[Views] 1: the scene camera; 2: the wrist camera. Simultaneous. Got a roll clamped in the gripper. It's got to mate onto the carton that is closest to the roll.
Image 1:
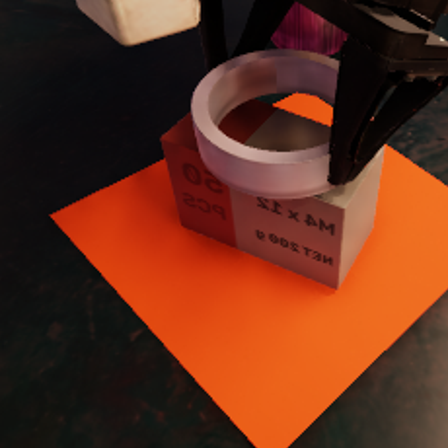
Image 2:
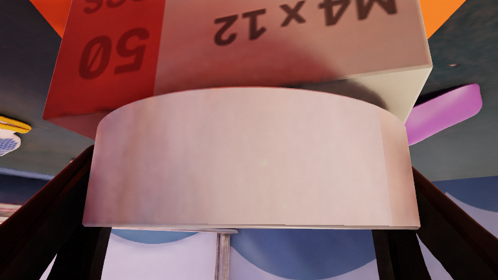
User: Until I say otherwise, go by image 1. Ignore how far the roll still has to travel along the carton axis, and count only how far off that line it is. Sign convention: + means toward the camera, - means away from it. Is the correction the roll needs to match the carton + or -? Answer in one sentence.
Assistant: The correction is -.
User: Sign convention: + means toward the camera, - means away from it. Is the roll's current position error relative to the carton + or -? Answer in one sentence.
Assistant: The error is +.
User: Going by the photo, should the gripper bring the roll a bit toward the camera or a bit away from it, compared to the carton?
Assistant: A bit away from the camera, 2.8 mm.
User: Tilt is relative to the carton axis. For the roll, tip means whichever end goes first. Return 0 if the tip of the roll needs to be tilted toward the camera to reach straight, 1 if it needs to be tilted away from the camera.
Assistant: 0
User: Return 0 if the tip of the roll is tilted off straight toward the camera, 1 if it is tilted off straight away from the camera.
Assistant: 1
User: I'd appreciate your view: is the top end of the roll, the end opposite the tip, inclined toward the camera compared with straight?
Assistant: Yes
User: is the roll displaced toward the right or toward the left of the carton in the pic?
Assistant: toward the right
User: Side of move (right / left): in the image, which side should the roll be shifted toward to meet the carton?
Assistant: Left
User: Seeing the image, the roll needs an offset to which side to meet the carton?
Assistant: The left
